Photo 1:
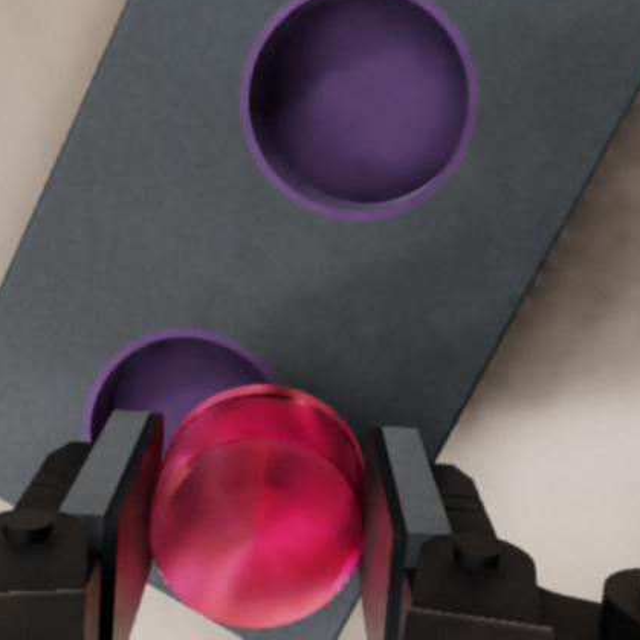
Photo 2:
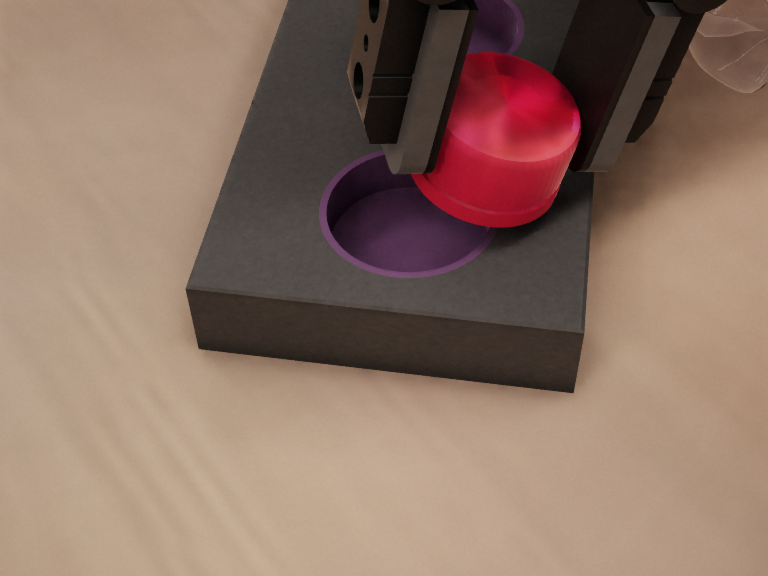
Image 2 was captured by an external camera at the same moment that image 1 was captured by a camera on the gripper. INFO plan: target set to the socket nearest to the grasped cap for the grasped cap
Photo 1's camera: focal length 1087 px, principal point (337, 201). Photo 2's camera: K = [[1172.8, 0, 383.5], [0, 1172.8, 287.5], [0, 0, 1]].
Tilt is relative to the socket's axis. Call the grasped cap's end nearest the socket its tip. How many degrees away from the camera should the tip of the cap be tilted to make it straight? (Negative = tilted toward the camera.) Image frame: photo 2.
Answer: -2°
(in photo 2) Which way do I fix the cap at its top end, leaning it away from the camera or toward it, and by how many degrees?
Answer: Away from the camera, 2°
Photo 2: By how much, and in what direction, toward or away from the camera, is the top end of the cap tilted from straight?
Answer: 2° toward the camera
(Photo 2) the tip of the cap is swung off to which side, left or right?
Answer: left
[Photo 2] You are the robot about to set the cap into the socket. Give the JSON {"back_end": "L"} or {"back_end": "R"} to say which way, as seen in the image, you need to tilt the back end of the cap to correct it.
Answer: {"back_end": "L"}
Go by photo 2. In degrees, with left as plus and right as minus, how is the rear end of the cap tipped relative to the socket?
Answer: -13°
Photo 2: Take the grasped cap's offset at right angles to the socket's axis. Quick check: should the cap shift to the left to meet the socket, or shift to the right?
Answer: It should shift to the left.
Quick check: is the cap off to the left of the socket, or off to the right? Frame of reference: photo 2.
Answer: It's off to the right.
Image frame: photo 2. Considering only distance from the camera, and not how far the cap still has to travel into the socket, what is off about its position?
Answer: It is too far from the camera
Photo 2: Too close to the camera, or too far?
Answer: Too far.
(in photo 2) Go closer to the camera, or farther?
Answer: Closer.
